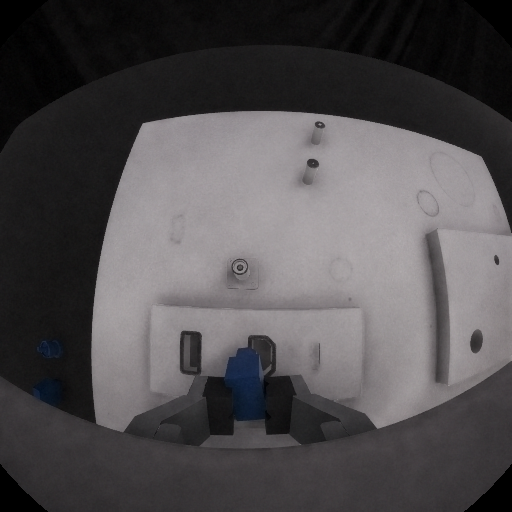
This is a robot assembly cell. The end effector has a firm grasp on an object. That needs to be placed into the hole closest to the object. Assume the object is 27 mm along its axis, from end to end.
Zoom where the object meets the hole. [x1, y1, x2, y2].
[210, 300, 320, 410]
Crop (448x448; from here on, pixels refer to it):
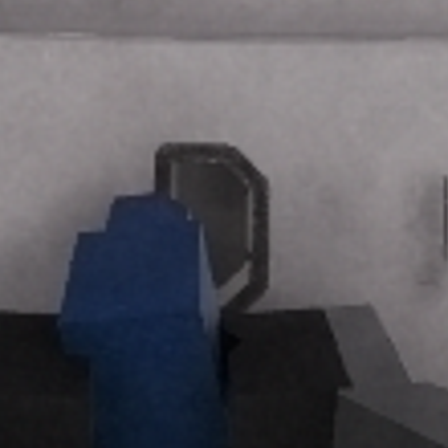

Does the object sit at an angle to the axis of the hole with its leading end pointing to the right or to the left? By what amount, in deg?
right, 1.0°

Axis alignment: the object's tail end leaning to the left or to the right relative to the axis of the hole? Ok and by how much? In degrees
left, 1.0°

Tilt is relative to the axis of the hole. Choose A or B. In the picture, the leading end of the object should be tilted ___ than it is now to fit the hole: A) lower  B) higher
A

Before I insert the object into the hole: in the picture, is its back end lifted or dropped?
Dropped

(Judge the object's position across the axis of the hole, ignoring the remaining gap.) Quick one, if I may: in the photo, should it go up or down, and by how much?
Up, 1.1 mm

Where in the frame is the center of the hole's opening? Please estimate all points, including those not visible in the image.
[211, 236]

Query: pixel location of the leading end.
[164, 260]

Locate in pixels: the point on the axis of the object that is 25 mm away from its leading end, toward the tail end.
[146, 397]

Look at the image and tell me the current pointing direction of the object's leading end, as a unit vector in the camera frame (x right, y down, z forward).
[0.04, -0.07, 1.00]

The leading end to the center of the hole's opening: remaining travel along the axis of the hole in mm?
Hard to tell from nearly end-on: roughly 5 to 18 mm. A look from the side would help.

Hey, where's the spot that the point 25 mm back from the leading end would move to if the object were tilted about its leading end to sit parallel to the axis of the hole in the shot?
[150, 311]

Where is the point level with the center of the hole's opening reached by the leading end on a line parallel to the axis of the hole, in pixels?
[168, 244]

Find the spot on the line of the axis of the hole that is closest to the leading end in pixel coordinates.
[211, 251]
